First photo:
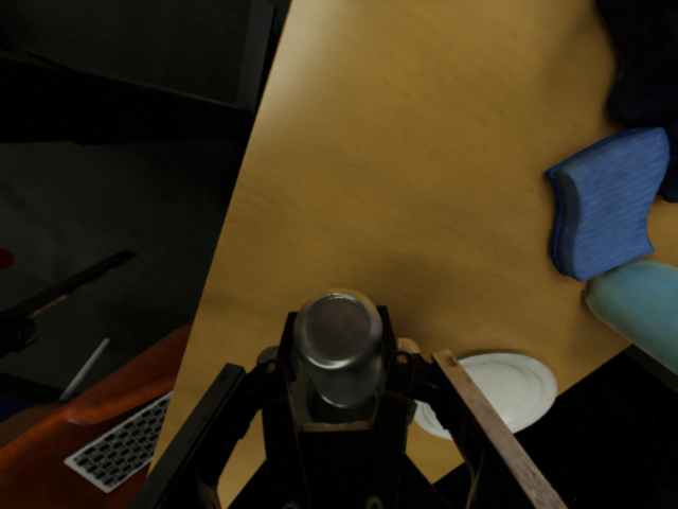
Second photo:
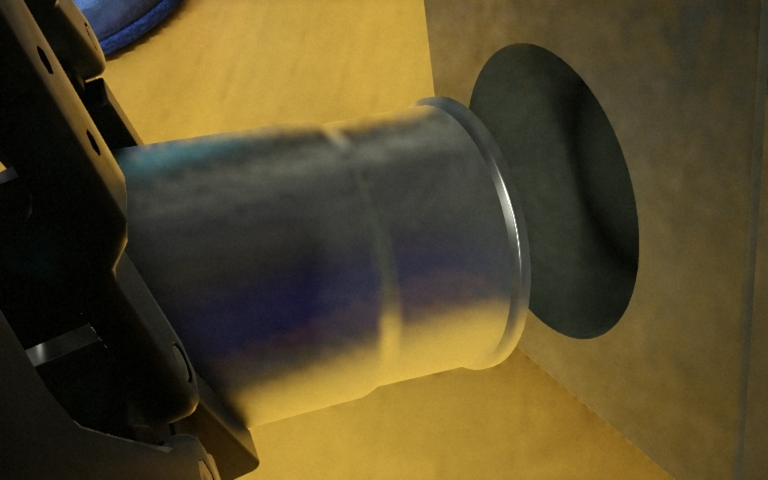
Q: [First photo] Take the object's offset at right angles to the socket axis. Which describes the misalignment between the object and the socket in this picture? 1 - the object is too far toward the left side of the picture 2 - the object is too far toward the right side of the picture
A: 2
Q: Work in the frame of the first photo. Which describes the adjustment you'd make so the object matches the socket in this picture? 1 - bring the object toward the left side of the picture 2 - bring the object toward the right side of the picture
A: 1
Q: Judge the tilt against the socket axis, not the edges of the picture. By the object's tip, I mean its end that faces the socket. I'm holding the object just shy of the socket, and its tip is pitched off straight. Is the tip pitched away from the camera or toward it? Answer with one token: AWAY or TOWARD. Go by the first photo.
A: AWAY
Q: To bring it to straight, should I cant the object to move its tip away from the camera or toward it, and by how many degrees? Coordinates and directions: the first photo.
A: Tip toward the camera, 6°
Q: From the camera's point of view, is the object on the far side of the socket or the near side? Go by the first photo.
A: The far side
